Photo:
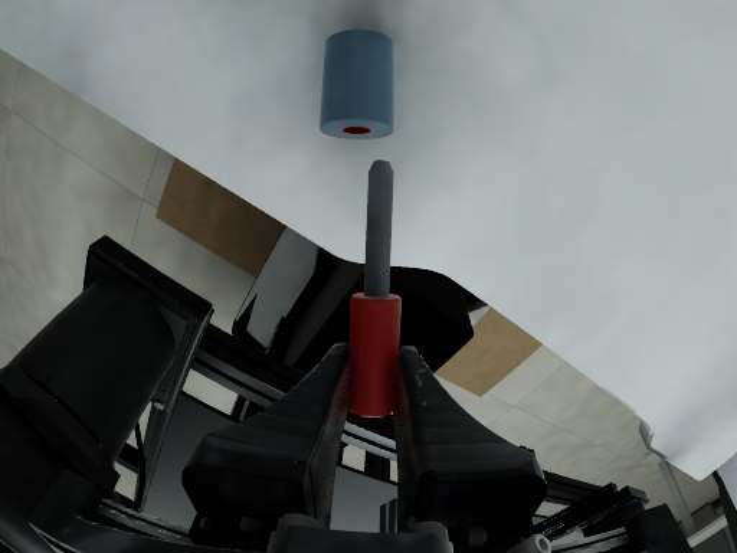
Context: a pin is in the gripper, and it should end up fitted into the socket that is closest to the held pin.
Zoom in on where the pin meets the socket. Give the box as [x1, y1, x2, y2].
[300, 90, 460, 250]
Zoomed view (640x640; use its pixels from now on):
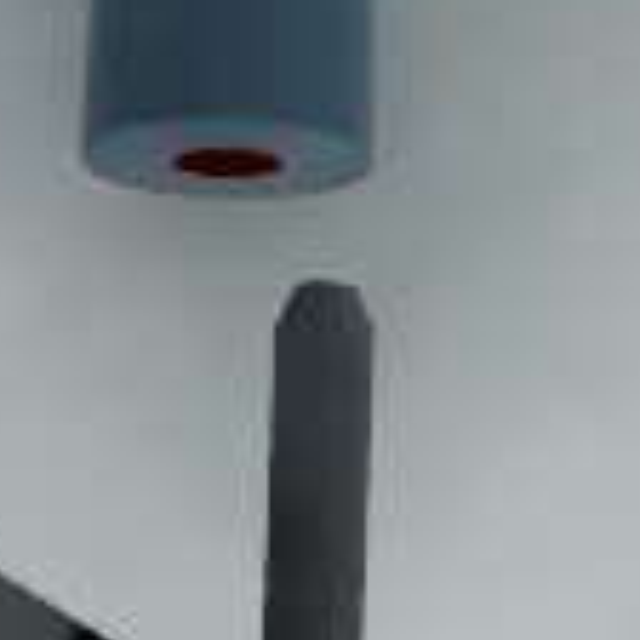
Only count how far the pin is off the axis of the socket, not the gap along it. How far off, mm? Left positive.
-8.5 mm
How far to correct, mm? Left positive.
8.5 mm
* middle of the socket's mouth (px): (226, 164)
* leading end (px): (326, 287)
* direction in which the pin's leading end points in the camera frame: [0.04, -1.00, -0.09]
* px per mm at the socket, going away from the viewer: 3.2
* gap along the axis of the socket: 11.4 mm
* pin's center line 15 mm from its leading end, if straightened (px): (321, 468)
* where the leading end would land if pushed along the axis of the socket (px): (329, 154)
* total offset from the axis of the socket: 9.3 mm
